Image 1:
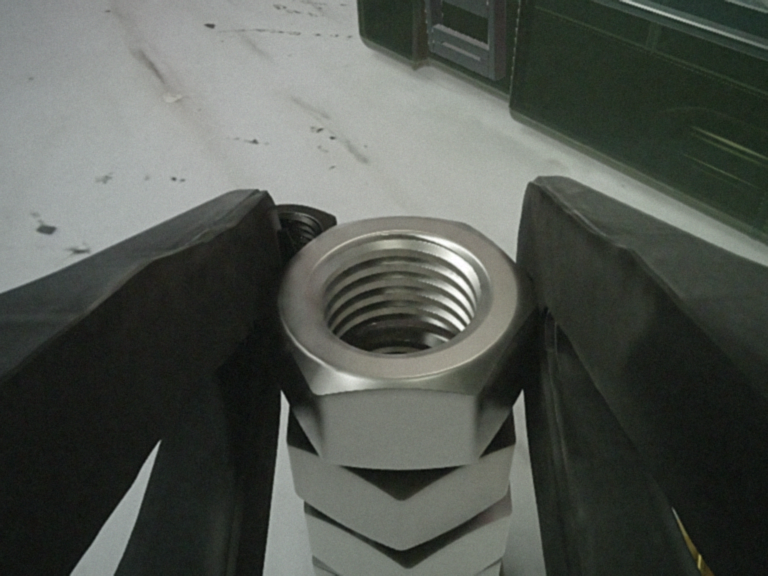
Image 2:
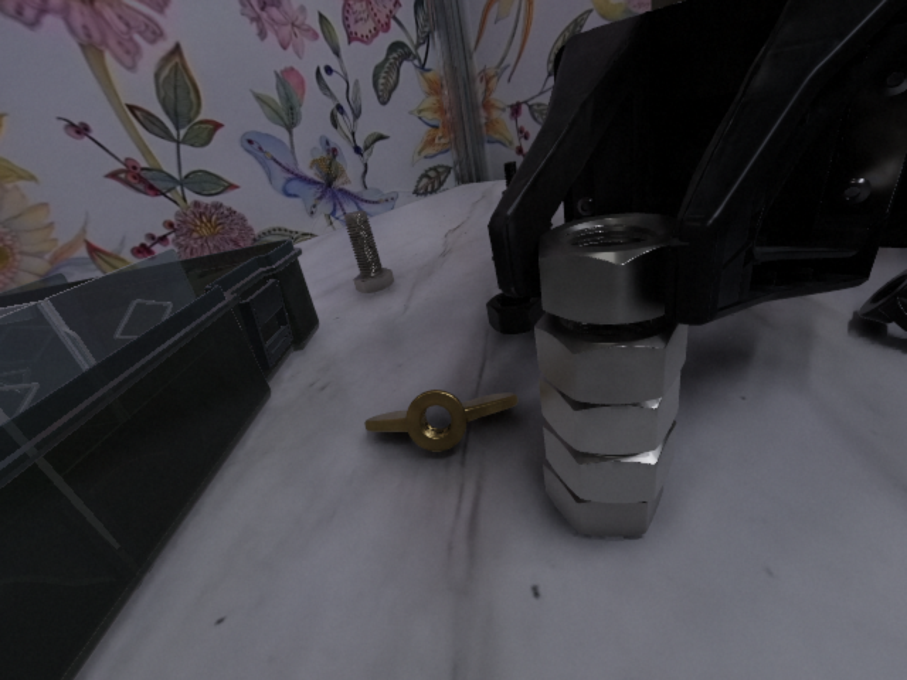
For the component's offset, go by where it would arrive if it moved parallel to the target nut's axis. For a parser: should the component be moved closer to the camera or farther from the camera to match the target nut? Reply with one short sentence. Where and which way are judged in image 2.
It should be moved closer to the camera.
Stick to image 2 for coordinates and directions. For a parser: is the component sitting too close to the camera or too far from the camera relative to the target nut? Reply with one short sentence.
It is too far from the camera.
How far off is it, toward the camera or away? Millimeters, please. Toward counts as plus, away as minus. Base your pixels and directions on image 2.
-1.6 mm
